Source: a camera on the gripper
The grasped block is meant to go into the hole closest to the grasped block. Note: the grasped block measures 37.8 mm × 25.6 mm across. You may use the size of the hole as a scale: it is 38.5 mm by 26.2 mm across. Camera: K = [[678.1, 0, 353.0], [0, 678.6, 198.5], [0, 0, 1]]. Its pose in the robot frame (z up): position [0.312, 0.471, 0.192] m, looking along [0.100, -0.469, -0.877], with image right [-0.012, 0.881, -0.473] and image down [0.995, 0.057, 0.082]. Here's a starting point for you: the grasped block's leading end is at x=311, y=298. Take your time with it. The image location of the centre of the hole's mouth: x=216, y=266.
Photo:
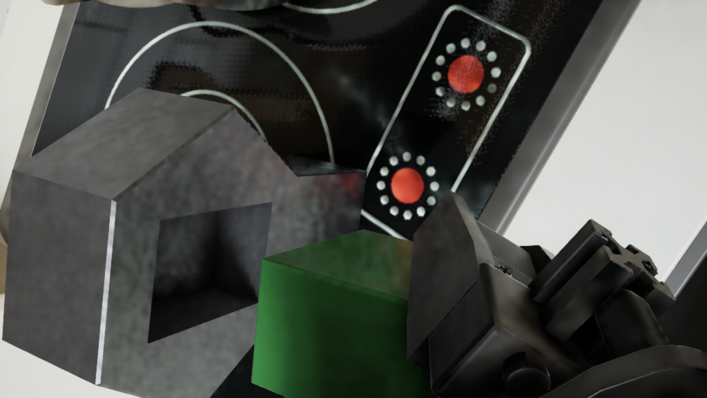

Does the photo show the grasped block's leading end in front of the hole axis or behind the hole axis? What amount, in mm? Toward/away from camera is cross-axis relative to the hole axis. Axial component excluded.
Behind, 4 mm
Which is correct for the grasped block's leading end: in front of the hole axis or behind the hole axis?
Behind
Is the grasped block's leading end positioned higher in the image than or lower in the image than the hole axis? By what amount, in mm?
0 mm
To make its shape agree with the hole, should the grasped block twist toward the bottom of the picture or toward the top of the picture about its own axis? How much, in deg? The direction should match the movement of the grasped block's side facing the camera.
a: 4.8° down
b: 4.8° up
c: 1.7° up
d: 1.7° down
c
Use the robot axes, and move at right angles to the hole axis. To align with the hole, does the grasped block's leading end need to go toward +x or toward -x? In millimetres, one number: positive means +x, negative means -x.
-2
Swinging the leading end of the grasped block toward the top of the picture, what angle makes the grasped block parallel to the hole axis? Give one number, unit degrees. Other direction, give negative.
0.6
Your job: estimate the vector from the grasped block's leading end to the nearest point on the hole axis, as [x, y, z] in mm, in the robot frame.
[-1.7, 0.3, 3.9]
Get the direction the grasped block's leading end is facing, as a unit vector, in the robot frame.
[-0.13, -0.99, -0.05]
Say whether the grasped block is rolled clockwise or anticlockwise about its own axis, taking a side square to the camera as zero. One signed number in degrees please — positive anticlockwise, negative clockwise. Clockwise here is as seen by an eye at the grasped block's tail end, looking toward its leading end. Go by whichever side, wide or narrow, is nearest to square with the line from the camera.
22.9
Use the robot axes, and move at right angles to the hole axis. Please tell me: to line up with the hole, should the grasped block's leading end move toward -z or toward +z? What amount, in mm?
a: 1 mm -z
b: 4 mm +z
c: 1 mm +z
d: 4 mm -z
b
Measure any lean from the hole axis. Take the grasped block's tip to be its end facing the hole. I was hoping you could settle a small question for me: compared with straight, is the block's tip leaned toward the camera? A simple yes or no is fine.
No
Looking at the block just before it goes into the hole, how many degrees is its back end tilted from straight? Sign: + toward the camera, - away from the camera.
+3.2°
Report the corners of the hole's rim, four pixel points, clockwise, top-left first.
x=160, y=219, x=272, y=201, x=259, y=302, x=147, y=344
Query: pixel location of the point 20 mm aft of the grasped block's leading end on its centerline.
x=393, y=324
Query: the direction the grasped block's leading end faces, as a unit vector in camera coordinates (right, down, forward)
[-0.85, -0.19, 0.49]
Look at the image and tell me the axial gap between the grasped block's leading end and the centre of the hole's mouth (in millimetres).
23 mm
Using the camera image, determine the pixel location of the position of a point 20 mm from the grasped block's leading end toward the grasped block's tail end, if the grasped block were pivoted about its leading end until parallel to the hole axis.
x=394, y=326
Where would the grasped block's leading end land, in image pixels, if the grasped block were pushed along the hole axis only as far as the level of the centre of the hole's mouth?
x=226, y=270
